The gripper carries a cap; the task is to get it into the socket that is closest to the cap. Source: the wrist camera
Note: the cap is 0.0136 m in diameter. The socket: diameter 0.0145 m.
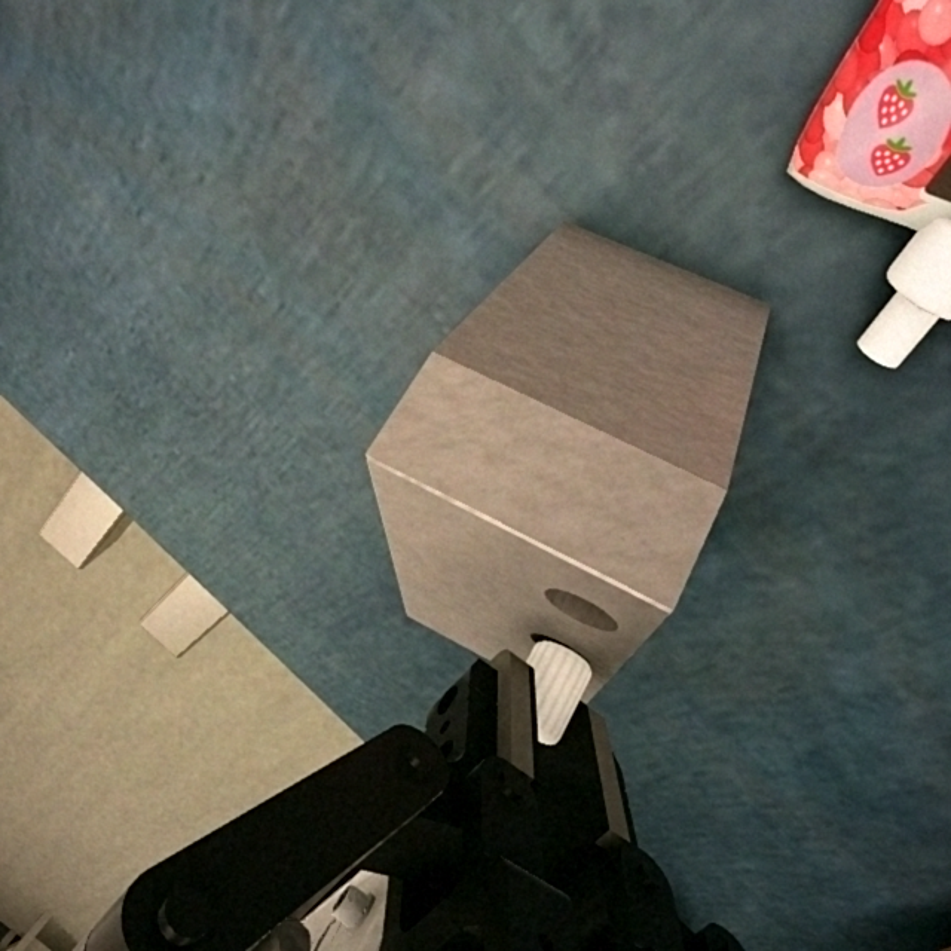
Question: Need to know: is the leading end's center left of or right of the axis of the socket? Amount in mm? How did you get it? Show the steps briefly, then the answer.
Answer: Leading end at (565, 655), socket at (559, 650)
Gap along the axis ≈ 0.4 mm
Pushed straight in, it lands at (566, 653)
Its miss has a component of 7.1 px right
Scale that way ≈ 4.64 px/mm
Offset = 7.1 / 4.64 = 1.5 mm
So: Right, 1.5 mm

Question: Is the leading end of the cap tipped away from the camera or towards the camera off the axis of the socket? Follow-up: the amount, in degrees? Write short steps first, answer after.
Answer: If it were straight, the cap would be seen about 77° from end-on
It's seen about 75° from end-on
Its tail end leans 77 - 75 = 2° towards the camera, so its leading end points away from the camera
So: Away, 2°
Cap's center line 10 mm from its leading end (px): (544, 695)
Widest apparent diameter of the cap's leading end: 63 px
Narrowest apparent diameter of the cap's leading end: 16 px
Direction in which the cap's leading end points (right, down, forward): [0.49, -0.78, 0.39]
